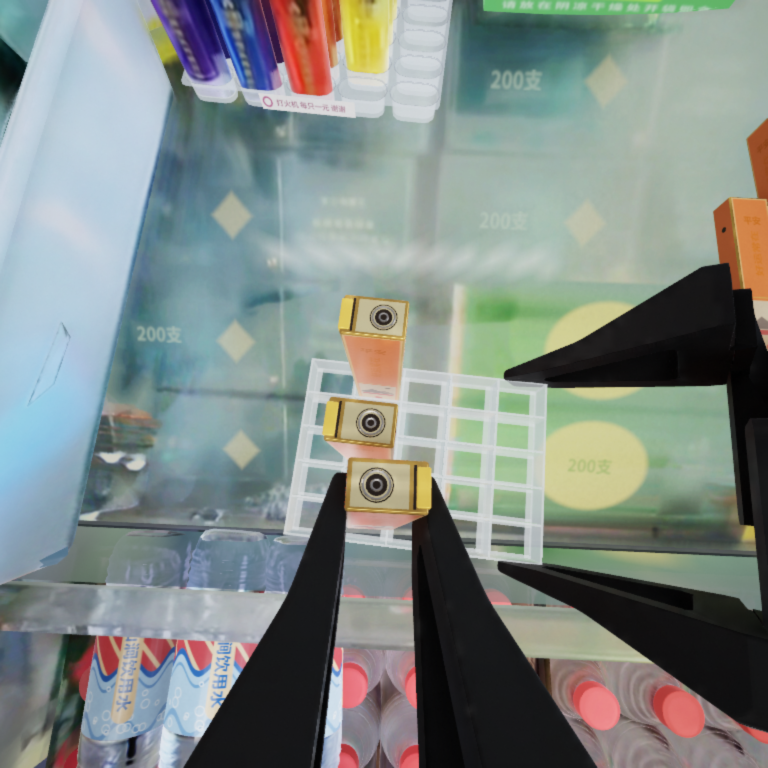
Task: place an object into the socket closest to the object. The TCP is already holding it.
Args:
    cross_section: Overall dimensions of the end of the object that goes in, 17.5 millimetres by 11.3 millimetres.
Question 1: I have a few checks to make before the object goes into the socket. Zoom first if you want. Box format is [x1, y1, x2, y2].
[310, 450, 420, 560]
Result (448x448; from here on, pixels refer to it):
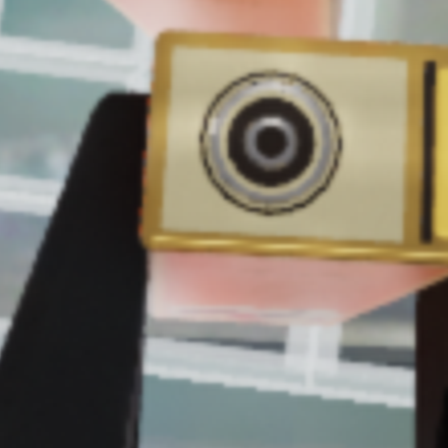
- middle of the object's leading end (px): x=245, y=259
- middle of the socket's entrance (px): x=214, y=298
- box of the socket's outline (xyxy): [106, 215, 320, 384]
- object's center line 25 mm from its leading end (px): x=259, y=236
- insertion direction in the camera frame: [0.01, 0.24, 0.97]
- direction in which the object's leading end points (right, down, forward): [-0.07, 0.35, 0.94]

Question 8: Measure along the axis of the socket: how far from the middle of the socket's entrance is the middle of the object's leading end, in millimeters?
Can't tell exactly when looking along the axis: about 0 to 15 mm. A side view would settle it.
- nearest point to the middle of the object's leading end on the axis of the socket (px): x=213, y=300
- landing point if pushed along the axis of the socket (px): x=246, y=258

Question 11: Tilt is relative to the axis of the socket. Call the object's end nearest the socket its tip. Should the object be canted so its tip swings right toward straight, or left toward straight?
Right

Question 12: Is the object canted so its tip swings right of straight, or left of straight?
Left

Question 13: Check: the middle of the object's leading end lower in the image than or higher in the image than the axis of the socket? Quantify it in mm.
4 mm higher

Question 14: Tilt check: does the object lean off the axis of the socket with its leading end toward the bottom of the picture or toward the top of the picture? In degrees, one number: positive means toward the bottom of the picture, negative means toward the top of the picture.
6

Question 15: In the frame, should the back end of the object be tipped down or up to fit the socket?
down

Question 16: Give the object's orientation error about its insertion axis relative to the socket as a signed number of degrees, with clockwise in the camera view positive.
-4°

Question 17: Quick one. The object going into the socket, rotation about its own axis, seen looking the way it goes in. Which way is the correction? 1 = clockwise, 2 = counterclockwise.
1
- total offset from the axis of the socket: 5 mm
